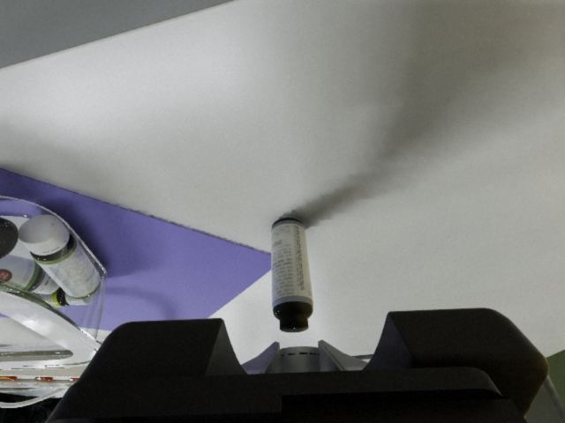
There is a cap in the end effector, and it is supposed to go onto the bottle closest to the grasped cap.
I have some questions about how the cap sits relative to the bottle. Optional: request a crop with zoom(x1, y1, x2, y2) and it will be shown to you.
zoom(260, 310, 360, 410)
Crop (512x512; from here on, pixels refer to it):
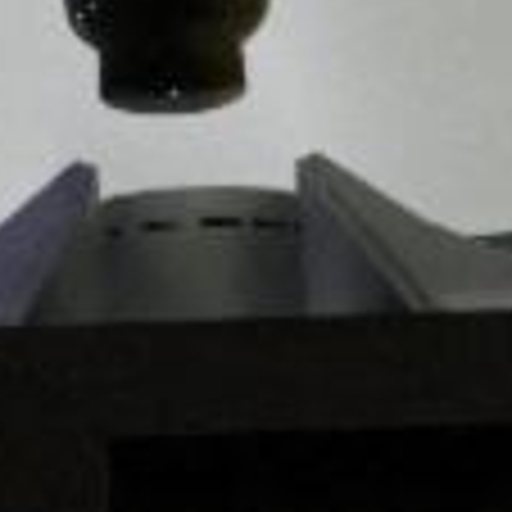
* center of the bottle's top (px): [173, 92]
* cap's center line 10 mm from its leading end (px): [205, 311]
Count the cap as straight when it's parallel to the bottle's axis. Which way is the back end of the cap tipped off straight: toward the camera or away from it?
The back end is tipped away from the camera.
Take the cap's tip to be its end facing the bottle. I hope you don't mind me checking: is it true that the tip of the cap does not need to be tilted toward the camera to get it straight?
Yes
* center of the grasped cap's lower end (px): [199, 200]
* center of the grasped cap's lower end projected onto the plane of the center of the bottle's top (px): [191, 92]
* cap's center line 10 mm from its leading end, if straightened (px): [207, 309]
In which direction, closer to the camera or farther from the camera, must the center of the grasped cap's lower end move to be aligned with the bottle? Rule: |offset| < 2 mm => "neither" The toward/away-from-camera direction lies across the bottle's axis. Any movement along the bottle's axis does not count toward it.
neither
